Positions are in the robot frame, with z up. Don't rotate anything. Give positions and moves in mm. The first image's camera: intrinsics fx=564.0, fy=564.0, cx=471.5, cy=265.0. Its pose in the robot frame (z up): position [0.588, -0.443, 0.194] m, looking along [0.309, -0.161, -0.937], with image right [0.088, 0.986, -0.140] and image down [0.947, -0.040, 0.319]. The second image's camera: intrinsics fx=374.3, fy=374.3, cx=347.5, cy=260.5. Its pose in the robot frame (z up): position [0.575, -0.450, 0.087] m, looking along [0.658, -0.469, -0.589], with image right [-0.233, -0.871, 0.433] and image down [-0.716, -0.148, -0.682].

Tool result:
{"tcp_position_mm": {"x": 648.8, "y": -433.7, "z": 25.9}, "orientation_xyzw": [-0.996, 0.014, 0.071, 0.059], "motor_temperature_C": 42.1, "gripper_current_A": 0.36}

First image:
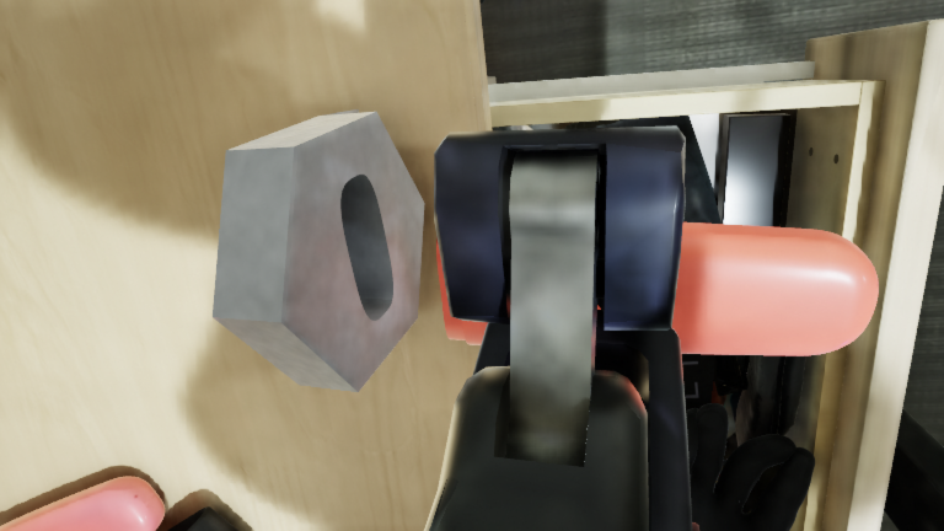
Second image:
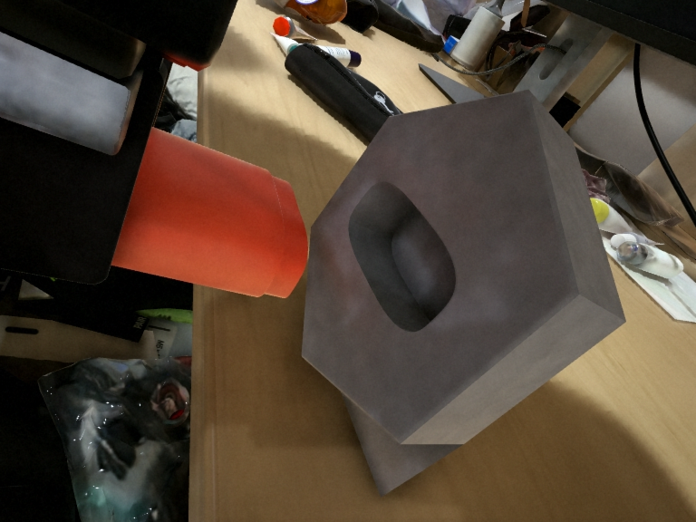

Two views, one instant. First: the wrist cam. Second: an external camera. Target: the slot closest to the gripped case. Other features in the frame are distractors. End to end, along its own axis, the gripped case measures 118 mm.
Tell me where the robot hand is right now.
{"x": 648.8, "y": -433.7, "z": 25.9}

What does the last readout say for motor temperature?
42.1 C
